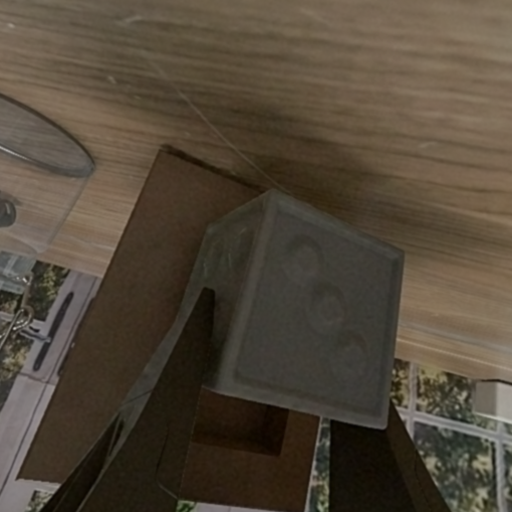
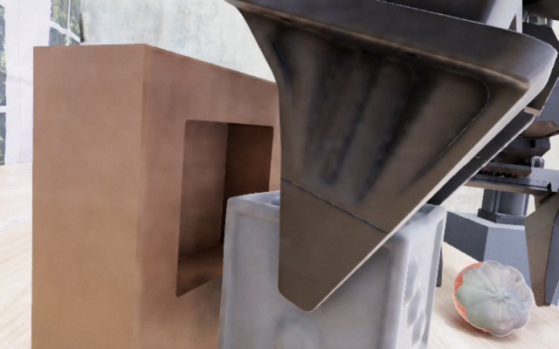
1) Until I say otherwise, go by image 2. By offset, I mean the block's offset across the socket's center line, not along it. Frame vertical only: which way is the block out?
Toward the bottom
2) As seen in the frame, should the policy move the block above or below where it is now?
Above
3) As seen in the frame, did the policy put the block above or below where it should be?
Below
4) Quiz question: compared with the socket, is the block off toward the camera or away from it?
Away from it
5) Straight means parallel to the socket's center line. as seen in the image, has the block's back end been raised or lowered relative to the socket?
it's been lowered.
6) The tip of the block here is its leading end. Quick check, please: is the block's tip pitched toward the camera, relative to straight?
No
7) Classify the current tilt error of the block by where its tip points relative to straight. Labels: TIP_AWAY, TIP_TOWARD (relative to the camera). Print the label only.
TIP_AWAY
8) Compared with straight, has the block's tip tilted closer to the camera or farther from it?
Farther from the camera.
